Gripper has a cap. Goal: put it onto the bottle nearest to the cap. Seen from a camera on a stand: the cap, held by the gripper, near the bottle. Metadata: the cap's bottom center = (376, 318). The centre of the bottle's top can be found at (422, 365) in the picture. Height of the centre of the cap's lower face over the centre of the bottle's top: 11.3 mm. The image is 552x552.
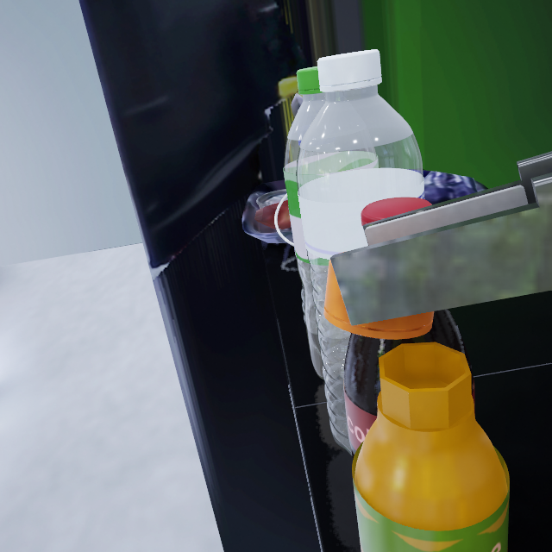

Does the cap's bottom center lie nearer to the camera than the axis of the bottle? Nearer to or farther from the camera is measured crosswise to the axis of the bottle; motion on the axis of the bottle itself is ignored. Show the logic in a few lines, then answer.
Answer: Bottom at (376, 318), bottle at (422, 365)
Gap along the axis ≈ 11.3 mm
Pushed straight on, it lands at (379, 350)
Its miss has a component of 16.1 px further from the camera
Scale that way ≈ 1.82 px/mm
Offset = 16.1 / 1.82 = 8.8 mm
Answer: no
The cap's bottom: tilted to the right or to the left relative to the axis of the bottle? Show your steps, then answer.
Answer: Bottom at (376, 318)
10 mm back along its center line: (380, 287)
If it were straight, that would be at (374, 289)
The difference has a component of 6.1 px to the right
At about 3.42 px/mm, that's 6.1 / 3.42 = 1.8 mm
Its upper end leans asin(1.8 / 10) = 10° that way, so its bottom points to the left
Answer: left
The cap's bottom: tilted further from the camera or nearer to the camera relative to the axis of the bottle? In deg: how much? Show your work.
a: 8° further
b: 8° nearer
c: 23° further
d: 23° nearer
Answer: Bottom at (376, 318)
10 mm back along its center line: (380, 287)
If it were straight, that would be at (374, 289)
The difference has a component of 2.1 px further from the camera
At about 1.46 px/mm, that's 2.1 / 1.46 = 1.4 mm
Its upper end leans asin(1.4 / 10) = 8° that way, so its bottom points nearer to the camera
Answer: b
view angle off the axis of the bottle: 56°
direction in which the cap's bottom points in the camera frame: [-0.06, 0.95, 0.29]
